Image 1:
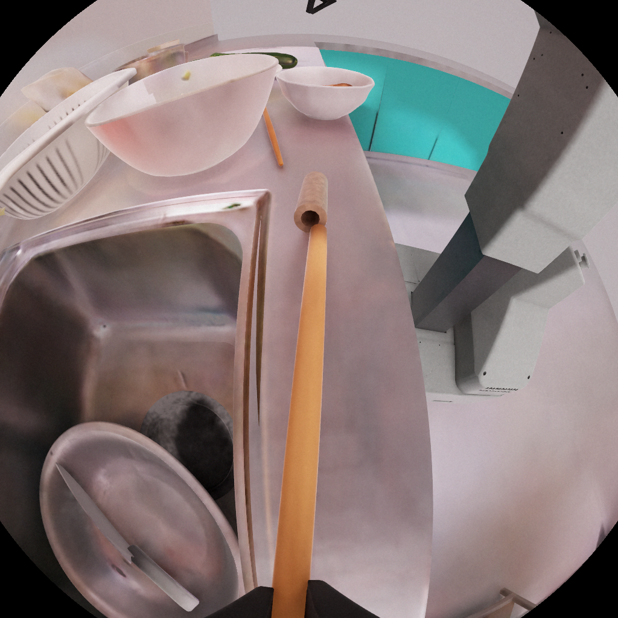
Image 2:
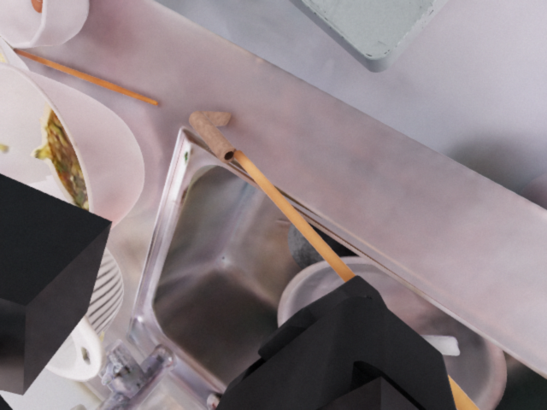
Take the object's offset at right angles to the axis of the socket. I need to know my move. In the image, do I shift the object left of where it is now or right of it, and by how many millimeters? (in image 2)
Left of it, 5 mm
